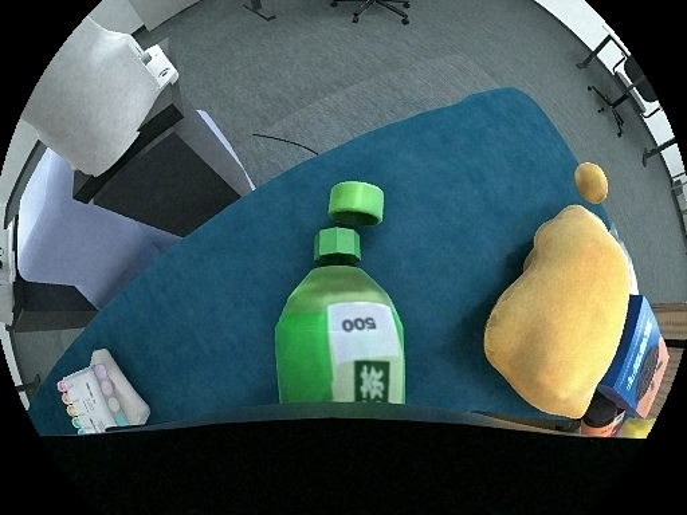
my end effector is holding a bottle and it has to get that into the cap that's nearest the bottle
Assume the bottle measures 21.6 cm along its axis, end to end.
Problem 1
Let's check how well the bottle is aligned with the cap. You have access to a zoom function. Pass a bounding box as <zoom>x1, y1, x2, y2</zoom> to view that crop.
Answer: <zoom>250, 170, 450, 370</zoom>
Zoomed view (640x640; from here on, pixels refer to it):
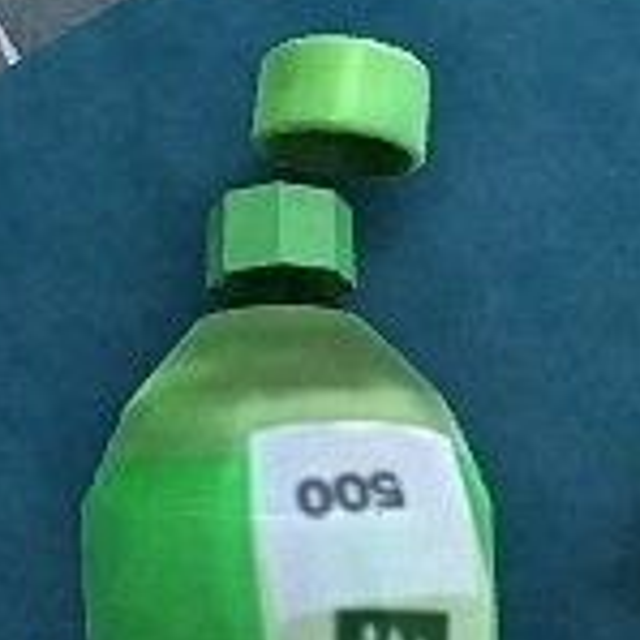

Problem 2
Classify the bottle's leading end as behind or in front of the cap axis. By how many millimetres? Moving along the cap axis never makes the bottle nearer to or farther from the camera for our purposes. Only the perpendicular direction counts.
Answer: Can't tell exactly from this view: somewhere between 4.0 mm behind and 15.0 mm behind. I'd look again from closer, or from another side.

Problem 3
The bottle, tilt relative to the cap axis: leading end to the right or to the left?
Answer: Left

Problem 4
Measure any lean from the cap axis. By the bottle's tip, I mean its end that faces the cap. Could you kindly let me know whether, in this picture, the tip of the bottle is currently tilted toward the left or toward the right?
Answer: The tip is tilted toward the left.

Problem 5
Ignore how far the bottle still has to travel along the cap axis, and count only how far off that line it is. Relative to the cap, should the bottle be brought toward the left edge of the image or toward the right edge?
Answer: It should be brought toward the right edge.

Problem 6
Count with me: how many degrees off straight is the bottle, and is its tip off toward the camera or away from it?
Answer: 10 degrees, away from the camera.

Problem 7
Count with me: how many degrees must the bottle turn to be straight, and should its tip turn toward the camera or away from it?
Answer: 10 degrees, toward the camera.

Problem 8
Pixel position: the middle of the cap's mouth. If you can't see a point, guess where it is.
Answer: (337, 155)

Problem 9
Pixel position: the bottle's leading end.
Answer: (279, 211)

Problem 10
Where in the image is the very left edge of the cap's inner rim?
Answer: (260, 146)

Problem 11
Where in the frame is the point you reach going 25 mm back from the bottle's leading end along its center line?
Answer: (282, 347)

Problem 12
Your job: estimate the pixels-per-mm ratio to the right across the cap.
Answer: 5.7

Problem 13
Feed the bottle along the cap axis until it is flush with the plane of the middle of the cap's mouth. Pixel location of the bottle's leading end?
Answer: (286, 158)

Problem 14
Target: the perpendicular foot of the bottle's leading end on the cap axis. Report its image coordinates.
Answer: (331, 210)
